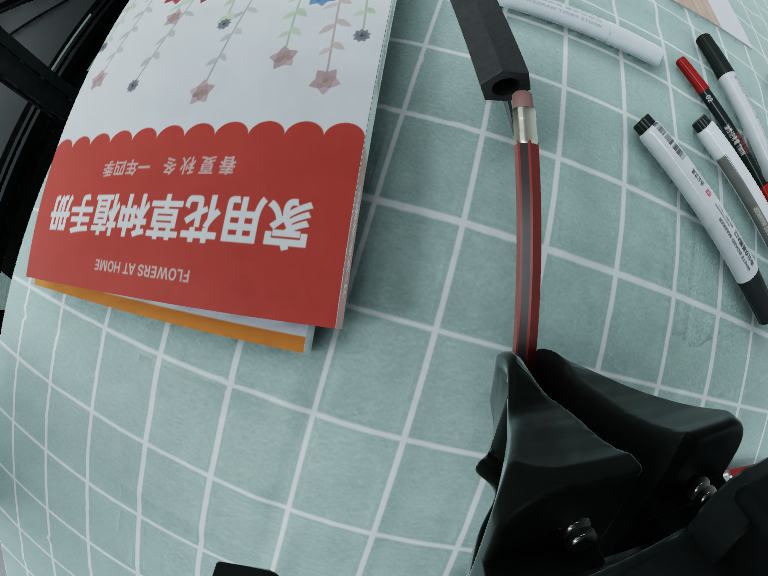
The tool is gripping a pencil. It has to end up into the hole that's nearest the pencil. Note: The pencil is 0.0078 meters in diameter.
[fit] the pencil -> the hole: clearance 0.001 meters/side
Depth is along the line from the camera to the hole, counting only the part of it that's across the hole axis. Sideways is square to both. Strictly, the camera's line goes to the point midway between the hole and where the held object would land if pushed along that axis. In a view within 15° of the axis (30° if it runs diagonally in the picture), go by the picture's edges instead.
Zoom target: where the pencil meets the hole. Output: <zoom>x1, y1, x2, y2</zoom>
<zoom>460, 50, 600, 190</zoom>
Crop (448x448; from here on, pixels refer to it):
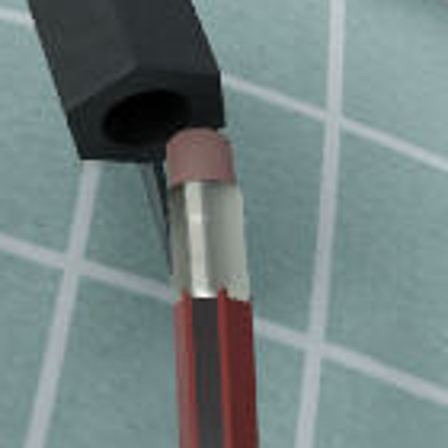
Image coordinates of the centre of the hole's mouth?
(148, 118)
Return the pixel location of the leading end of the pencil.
(198, 138)
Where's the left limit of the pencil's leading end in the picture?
(165, 140)
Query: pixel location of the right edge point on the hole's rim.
(195, 105)
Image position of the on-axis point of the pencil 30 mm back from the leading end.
(217, 426)
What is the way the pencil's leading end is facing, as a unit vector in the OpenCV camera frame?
[-0.01, -0.99, -0.12]
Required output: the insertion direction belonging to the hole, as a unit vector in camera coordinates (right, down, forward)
[-0.13, -0.98, 0.12]
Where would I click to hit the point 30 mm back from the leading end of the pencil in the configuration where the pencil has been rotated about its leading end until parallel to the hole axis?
(281, 405)
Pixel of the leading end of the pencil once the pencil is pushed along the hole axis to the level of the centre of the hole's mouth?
(188, 110)
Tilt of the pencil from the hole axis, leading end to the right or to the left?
Right
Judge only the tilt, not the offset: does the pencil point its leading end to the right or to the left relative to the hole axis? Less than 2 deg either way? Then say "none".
Right
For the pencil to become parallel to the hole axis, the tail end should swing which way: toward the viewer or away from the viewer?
Toward
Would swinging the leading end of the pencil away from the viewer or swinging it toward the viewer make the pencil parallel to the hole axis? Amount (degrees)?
Away, 9 deg
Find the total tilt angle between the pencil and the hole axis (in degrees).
15 deg
